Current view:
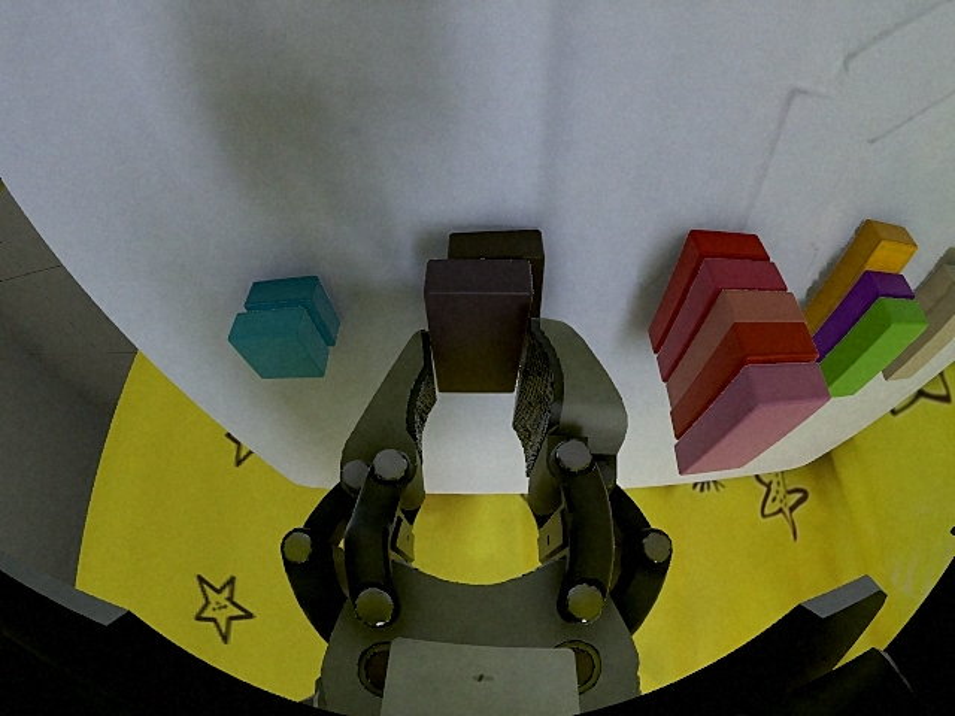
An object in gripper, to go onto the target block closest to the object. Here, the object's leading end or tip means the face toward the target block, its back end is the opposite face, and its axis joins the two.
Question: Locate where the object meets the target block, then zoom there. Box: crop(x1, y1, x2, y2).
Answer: crop(340, 160, 600, 420)
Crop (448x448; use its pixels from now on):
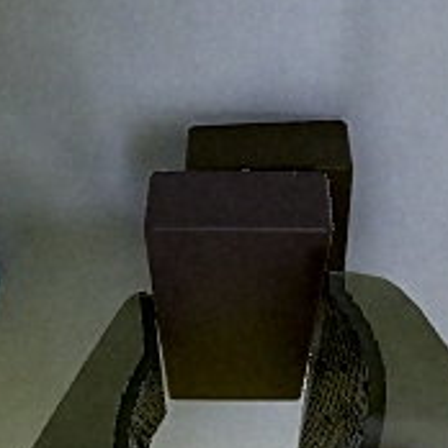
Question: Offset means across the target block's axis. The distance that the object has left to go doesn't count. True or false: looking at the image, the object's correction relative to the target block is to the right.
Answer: True
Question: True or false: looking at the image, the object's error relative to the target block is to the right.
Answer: False
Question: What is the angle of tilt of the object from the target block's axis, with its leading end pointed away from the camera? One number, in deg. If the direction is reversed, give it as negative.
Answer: -1
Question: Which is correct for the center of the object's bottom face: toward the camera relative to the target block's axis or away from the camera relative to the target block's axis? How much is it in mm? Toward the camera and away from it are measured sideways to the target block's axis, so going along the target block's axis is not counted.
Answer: Toward, 4.8 mm
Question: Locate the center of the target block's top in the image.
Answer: (272, 273)
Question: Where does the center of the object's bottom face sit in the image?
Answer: (236, 275)
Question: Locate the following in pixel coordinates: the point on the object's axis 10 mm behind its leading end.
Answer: (236, 319)
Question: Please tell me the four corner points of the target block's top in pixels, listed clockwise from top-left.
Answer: (180, 171), (356, 164), (339, 348), (212, 353)
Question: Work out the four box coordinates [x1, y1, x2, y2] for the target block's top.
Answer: [180, 164, 356, 353]
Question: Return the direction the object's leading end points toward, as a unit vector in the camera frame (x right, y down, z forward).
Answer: [0.00, -0.86, 0.51]
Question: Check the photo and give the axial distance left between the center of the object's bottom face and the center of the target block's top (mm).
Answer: 4.1 mm
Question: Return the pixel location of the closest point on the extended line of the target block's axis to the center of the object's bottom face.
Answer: (273, 289)
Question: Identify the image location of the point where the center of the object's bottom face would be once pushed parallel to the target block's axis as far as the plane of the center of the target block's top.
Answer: (236, 259)
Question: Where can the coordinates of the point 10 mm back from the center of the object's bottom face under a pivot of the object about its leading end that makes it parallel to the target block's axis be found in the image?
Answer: (236, 318)
